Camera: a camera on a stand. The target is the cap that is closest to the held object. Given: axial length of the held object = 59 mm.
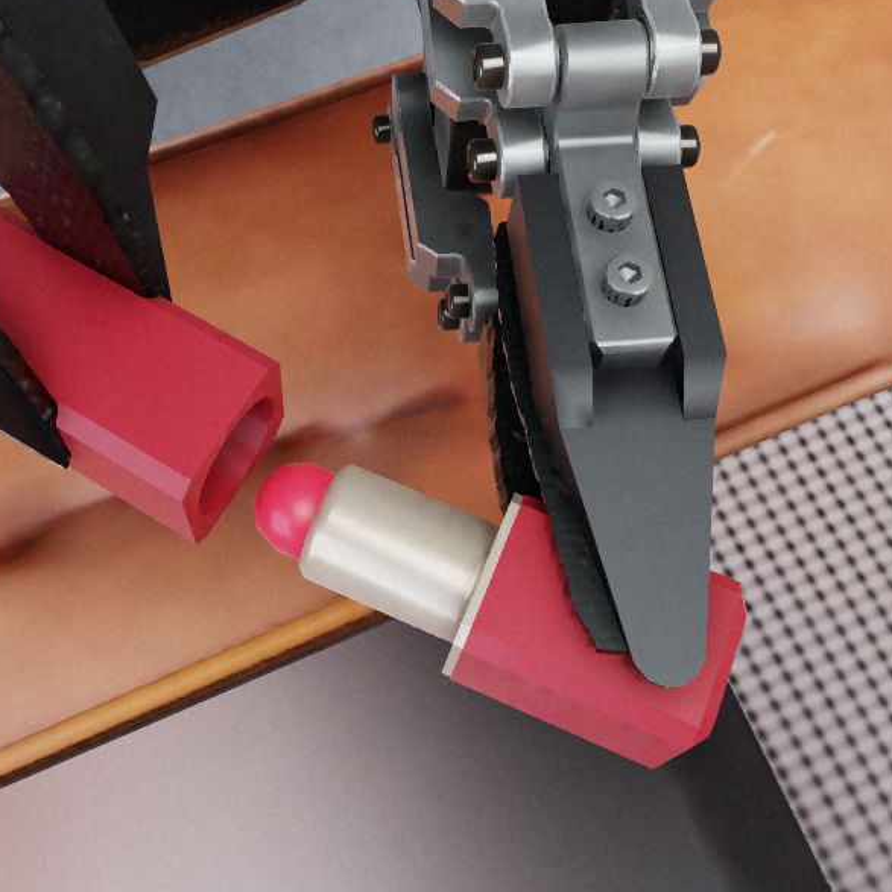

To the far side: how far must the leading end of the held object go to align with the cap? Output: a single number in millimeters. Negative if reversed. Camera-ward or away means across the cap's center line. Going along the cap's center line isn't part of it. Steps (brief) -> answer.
Leading end at (261, 492), cap at (236, 456)
Gap along the axis ≈ 3.3 mm
Pushed straight in, it lands at (239, 479)
Its miss has a component of 14.3 px to the far side
Scale that way ≈ 1.96 px/mm
Offset = 14.3 / 1.96 = 7.3 mm
So: -7.3
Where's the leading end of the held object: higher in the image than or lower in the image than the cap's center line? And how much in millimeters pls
2.4 mm lower
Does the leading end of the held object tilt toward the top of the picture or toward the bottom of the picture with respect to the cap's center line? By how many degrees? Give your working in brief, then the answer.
Leading end at (261, 492)
50 mm back along its center line: (636, 652)
If it were straight, that would be at (615, 701)
The difference has a component of 53.1 px toward the top of the picture
At about 8.4 px/mm, that's 53.1 / 8.4 = 6.3 mm
Its tail end leans asin(6.3 / 50) = 7° that way, so its leading end points toward the bottom of the picture
So: 7° down
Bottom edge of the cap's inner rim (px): (201, 515)
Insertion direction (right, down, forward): [-0.85, -0.48, 0.21]
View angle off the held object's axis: 79°
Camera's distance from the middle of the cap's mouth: 14.5 cm
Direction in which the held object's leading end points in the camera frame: [-0.91, -0.37, 0.18]
